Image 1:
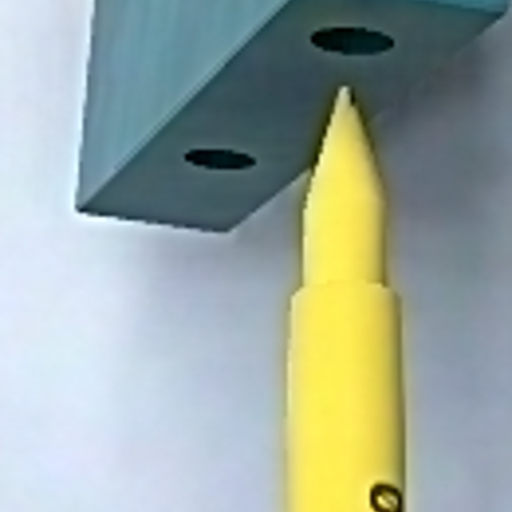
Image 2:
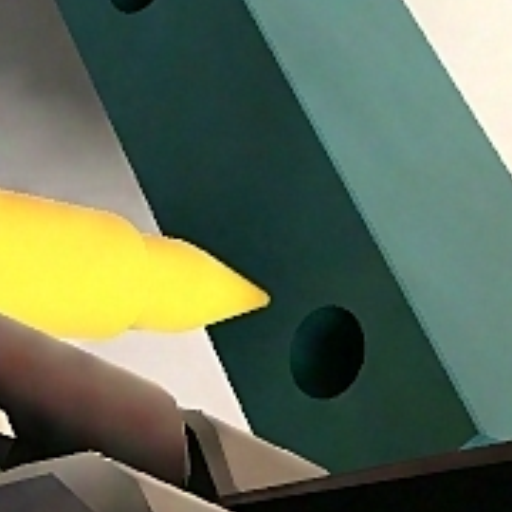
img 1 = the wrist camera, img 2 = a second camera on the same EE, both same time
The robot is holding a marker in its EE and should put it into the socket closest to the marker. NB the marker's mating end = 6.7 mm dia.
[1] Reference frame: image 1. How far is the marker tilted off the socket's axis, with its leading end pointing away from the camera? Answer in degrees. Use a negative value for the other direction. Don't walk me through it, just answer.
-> 10

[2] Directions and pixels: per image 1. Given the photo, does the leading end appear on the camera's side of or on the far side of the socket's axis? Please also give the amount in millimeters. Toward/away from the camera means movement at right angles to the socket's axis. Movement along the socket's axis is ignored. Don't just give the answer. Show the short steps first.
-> Image 1: leading end at (346, 85), socket at (352, 41)
Image 2: leading end at (266, 299), socket at (326, 352)
Let g be the gap along the axis, d the offset away from image 1's camera, and s the offset to the right in image 1
s ≈ -0.3 mm
In image 1 it looks 4.2 mm out along the axis: 0.95 g + 0.31 d = 4.2
In image 2 it looks 5.8 mm out along the axis: 0.66 g + 0.7 d + 0.27 s = 5.8
Solving: g = 2.4 mm, d = 6.1 mm
Answer: Far side, 6.1 mm

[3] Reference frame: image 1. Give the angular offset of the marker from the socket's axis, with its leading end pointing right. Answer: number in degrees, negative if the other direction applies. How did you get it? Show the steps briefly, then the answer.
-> Leading end at (346, 85)
30 mm back along its center line: (346, 383)
If it were straight, that would be at (324, 398)
The difference has a component of 20.2 px right
At about 11.04 px/mm, that's 20.2 / 11.04 = 1.8 mm
Its tail end leans asin(1.8 / 30) = 3° that way, so its leading end points left
Answer: -3
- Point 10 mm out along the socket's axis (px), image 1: (345, 145)
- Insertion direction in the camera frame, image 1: [0.07, -0.97, 0.24]
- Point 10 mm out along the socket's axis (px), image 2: (244, 324)
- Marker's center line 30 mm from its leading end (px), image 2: (31, 266)
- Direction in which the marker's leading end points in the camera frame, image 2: [0.74, 0.19, 0.65]
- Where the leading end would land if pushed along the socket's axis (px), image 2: (285, 306)
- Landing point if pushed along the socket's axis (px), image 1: (347, 61)
